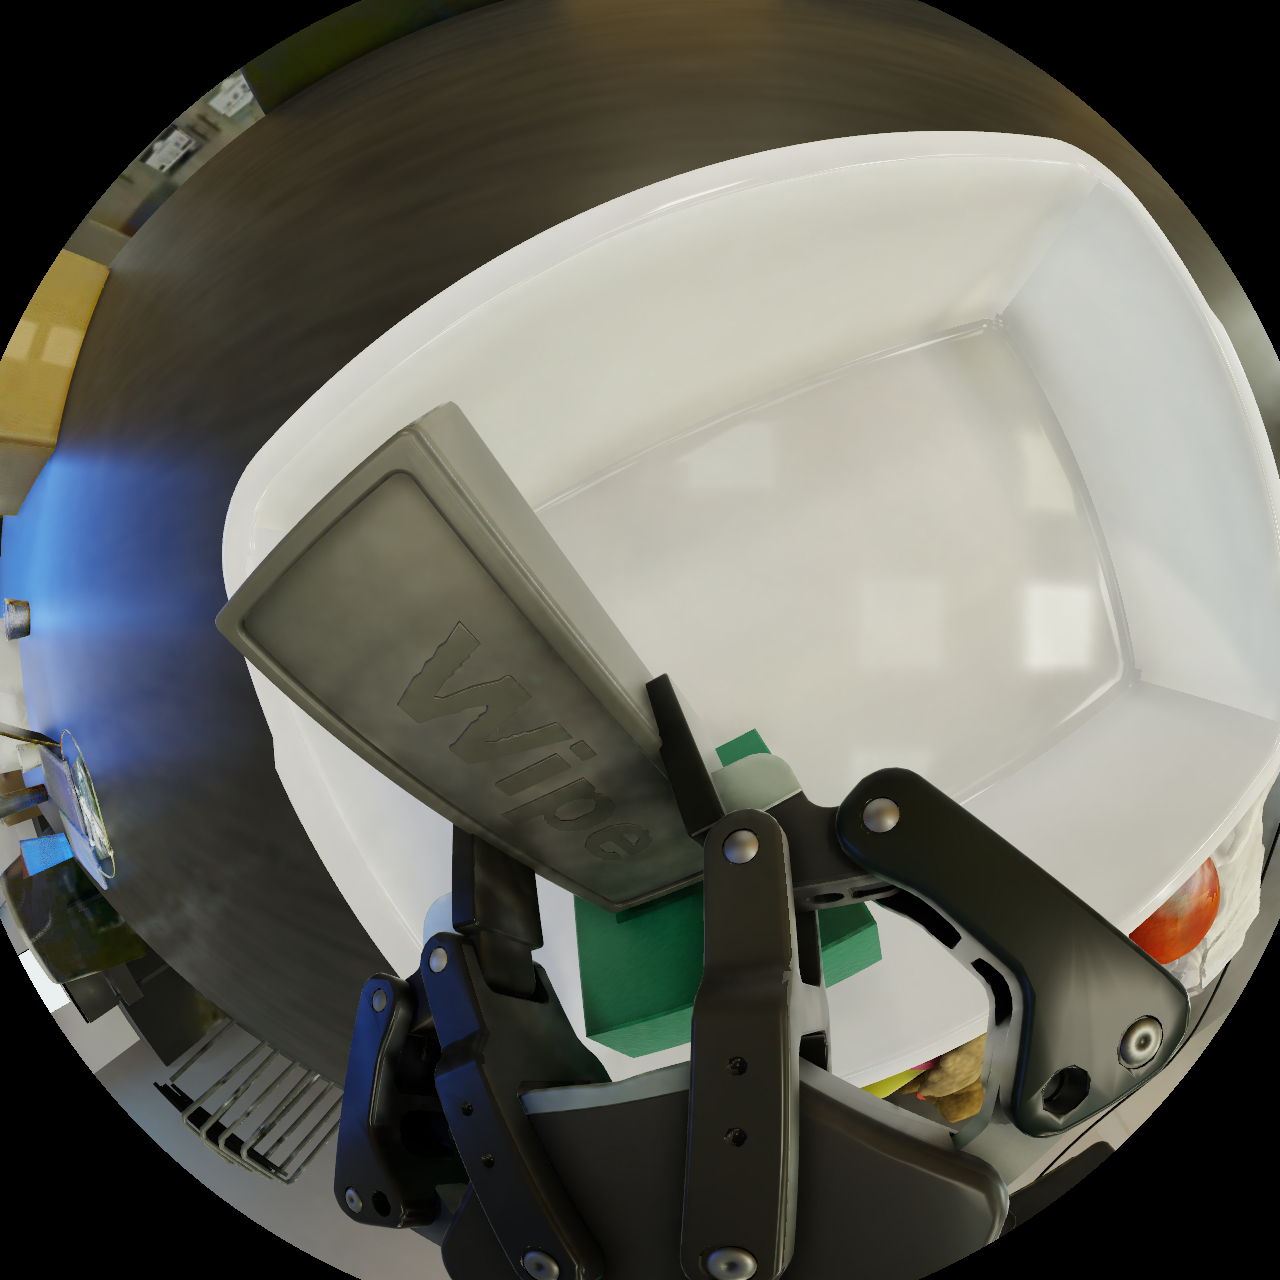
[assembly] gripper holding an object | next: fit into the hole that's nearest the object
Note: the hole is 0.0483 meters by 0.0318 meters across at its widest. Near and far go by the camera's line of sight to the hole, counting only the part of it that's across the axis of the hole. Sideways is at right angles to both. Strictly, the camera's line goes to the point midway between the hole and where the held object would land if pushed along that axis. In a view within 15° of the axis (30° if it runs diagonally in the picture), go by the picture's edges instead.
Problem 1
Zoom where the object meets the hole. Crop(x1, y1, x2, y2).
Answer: crop(40, 320, 830, 1110)
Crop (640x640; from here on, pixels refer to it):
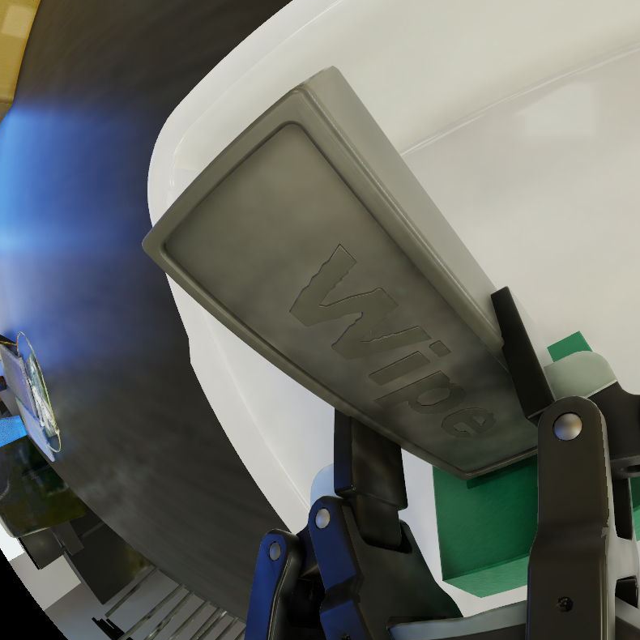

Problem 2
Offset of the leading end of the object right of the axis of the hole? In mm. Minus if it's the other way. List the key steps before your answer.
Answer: Leading end at [511, 426], hole at [518, 434]
Gap along the axis ≈ 6.6 mm
Pushed straight in, it lands at [518, 435]
Its miss has a component of 1.2 px left
Scale that way ≈ 2.62 px/mm
Offset = 1.2 / 2.62 = 0.5 mm
Answer: -0.5

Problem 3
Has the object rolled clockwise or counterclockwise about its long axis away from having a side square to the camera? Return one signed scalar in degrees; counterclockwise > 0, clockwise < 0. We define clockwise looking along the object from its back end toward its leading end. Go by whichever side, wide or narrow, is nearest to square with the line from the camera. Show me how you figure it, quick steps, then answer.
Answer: Across its leading end, its midline runs from [458, 447] to [568, 400]
Square to the camera, that would run from [469, 471] to [551, 379]
So it's rolled about 30° clockwise
Answer: -30

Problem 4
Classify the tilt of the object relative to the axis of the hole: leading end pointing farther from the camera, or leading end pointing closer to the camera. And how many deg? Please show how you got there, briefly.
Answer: Leading end at [511, 426]
50 mm back along its center line: [435, 359]
If it were straight, that would be at [445, 330]
The difference has a component of 15.3 px closer to the camera
At about 1.84 px/mm, that's 15.3 / 1.84 = 8.3 mm
Its back end leans asin(8.3 / 50) = 10° that way, so its leading end points farther from the camera
Answer: Farther, 10°

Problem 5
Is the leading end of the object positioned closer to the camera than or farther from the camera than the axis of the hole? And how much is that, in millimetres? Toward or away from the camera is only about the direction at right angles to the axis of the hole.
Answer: Closer, 0.4 mm

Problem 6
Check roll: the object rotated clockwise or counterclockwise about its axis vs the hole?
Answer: Clockwise

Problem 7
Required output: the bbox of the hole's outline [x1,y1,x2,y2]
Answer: [458, 380, 591, 489]

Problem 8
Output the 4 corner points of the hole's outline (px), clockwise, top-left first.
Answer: [458, 428], [563, 380], [591, 437], [467, 489]

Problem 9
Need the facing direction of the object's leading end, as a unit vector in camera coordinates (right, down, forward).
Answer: [0.47, 0.67, 0.58]

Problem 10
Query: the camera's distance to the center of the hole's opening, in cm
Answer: 15.3 cm

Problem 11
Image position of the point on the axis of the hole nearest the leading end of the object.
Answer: [512, 424]
